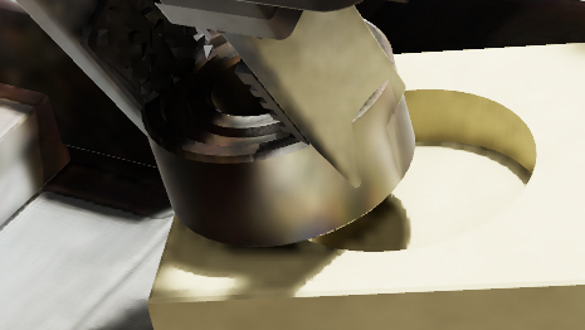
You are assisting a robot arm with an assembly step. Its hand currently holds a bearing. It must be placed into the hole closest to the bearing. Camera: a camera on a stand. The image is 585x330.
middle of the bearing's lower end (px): (292, 168)
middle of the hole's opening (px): (401, 167)
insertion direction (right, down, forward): [0.14, 0.78, 0.61]
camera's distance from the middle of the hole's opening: 50.0 cm
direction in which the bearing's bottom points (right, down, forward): [0.20, 0.76, 0.62]
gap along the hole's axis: 3.1 mm
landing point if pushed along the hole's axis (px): (295, 181)

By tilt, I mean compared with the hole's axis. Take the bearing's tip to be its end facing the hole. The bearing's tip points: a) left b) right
b

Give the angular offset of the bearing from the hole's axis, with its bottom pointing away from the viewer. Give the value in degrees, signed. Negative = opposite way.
1
